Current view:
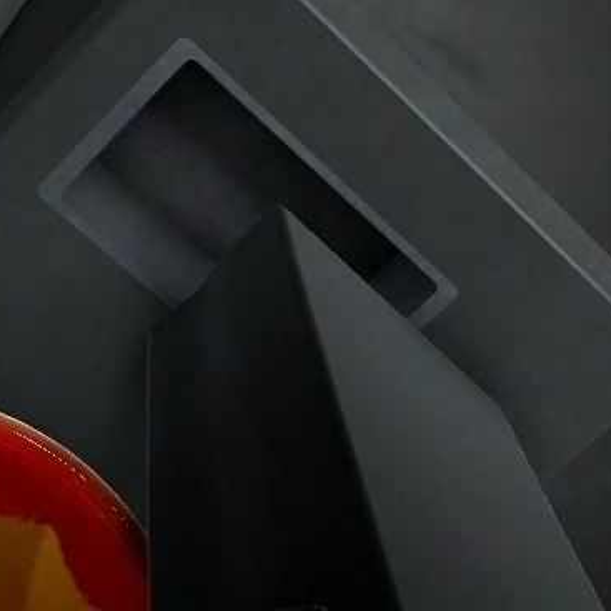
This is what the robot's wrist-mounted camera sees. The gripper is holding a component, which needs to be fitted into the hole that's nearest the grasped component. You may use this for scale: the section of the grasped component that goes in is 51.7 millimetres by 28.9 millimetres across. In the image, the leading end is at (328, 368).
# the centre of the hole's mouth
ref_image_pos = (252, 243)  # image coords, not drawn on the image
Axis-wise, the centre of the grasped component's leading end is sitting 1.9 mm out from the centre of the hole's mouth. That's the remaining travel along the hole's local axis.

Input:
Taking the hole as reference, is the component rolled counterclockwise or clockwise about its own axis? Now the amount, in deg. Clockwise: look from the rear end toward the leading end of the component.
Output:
clockwise, 1°
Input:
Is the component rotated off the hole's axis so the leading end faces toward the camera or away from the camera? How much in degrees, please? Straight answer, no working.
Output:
away, 1°
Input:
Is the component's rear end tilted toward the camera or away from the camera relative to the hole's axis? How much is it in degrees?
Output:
toward, 1°
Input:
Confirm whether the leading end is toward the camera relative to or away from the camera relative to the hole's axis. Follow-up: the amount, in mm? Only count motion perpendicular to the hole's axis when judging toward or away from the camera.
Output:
away, 20.6 mm
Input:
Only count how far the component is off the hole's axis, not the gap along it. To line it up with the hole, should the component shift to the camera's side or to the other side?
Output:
the camera's side
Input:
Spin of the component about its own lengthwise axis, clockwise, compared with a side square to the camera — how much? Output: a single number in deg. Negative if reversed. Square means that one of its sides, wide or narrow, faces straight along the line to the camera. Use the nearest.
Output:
-30
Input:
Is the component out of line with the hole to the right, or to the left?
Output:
right
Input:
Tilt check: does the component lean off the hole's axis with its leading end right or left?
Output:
left
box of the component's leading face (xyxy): [144, 198, 501, 520]
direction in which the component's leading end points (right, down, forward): [-0.14, -0.35, 0.93]
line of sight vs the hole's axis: 22°
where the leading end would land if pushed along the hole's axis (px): (328, 362)
